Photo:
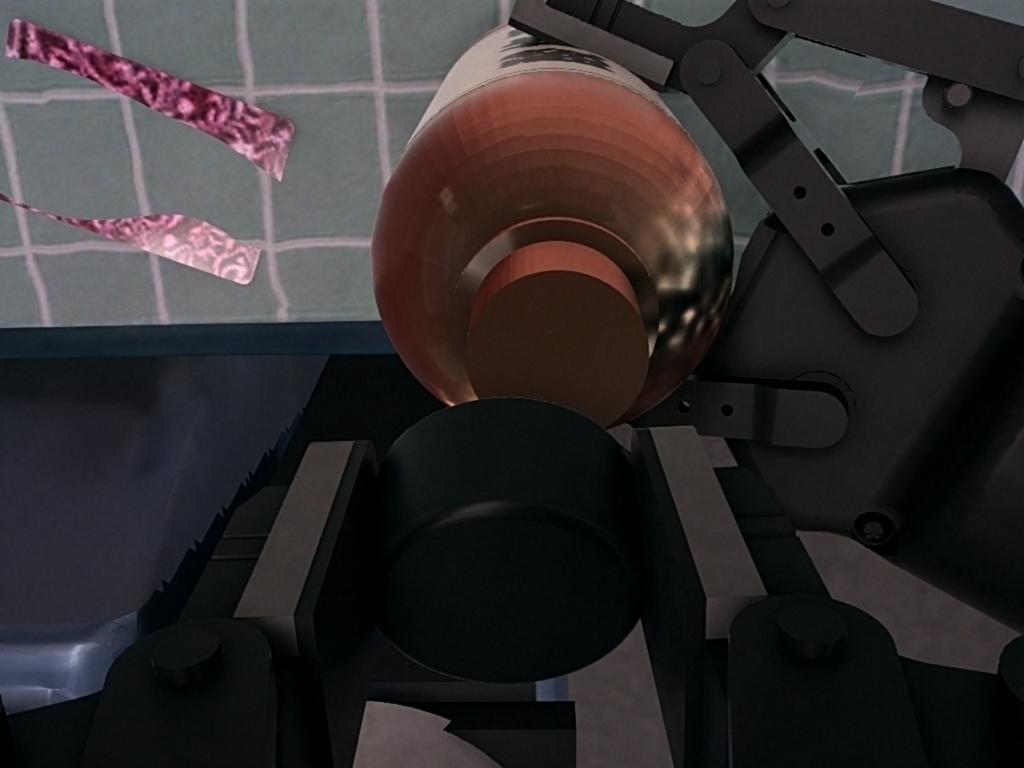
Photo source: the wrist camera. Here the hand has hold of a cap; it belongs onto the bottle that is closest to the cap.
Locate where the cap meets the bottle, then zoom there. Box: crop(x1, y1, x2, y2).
crop(200, 270, 690, 760)
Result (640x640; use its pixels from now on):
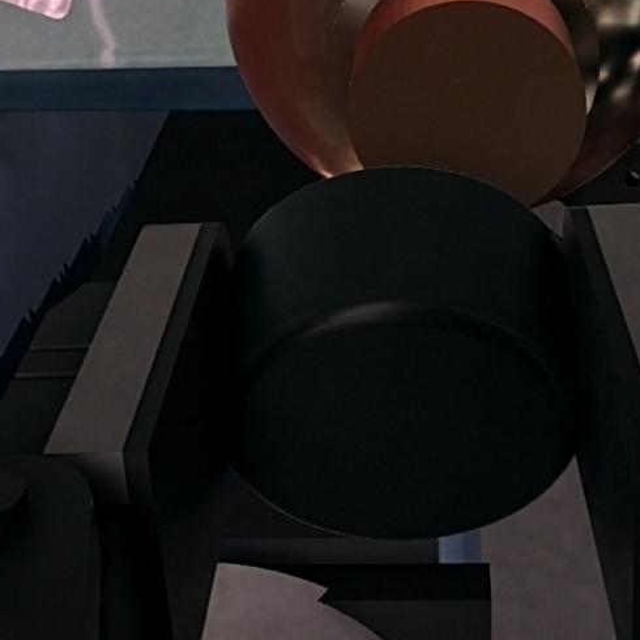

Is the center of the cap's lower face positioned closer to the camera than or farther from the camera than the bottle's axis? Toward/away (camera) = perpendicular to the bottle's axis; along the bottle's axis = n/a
Farther

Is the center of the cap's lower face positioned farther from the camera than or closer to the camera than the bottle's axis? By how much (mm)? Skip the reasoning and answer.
8 mm farther

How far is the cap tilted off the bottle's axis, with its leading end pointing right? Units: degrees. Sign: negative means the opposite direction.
-1.1

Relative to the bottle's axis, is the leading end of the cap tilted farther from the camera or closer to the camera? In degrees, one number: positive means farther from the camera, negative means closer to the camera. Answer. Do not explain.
-14.9

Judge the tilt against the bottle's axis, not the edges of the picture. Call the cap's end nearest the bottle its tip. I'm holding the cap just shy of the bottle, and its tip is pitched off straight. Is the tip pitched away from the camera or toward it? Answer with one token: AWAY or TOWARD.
TOWARD

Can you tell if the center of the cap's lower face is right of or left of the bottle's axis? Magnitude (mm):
7 mm left

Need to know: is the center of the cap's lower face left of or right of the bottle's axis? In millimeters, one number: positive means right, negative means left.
-7

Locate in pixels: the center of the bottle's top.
(467, 115)

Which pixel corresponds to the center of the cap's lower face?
(400, 294)

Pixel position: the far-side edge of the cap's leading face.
(402, 407)

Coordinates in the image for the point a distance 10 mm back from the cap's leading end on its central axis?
(400, 378)

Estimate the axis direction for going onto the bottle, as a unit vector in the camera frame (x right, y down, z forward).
[0.02, -0.40, 0.92]

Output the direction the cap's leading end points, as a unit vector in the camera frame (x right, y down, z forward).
[-0.01, -0.62, 0.78]

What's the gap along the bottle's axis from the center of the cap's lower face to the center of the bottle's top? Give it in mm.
24 mm

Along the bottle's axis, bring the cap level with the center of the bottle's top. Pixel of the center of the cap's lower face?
(405, 181)

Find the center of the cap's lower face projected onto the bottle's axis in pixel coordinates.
(473, 219)

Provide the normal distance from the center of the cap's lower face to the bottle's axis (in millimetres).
10
